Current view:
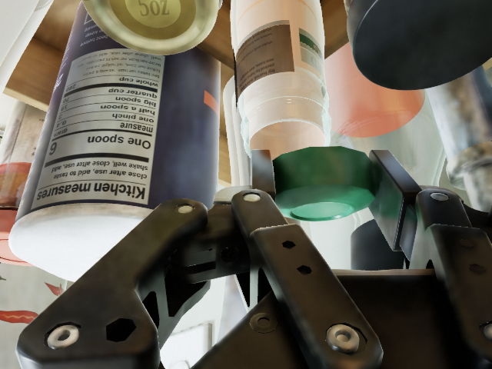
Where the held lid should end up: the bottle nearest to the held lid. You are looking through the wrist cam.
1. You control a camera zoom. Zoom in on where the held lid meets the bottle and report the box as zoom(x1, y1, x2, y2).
zoom(180, 30, 450, 300)
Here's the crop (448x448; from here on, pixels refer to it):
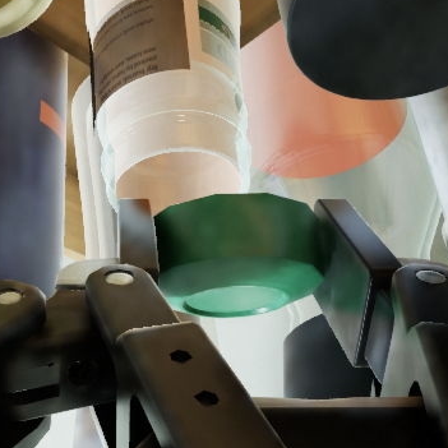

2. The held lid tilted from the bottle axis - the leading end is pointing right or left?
Right

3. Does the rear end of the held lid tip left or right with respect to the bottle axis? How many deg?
Left, 2°

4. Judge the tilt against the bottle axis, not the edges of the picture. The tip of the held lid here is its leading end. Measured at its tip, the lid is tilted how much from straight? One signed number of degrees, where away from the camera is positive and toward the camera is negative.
-10°

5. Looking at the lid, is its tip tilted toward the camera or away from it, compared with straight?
toward

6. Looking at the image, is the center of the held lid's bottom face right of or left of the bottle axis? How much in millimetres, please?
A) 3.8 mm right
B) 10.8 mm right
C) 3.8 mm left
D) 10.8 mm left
B

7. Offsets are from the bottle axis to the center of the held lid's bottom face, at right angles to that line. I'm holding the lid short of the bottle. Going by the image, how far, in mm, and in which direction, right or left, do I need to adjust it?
10.8 mm, left

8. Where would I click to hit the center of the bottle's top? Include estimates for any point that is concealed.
(178, 192)

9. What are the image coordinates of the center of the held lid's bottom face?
(227, 230)

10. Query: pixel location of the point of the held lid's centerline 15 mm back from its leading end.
(233, 292)

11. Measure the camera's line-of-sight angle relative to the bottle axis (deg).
54°

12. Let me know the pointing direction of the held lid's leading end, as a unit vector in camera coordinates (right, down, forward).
[-0.02, -0.93, 0.36]

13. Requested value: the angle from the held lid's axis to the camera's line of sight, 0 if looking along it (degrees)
67°

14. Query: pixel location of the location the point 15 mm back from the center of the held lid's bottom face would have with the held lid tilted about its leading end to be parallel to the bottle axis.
(234, 287)

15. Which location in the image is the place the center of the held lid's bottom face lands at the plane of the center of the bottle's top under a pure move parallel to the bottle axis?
(222, 187)
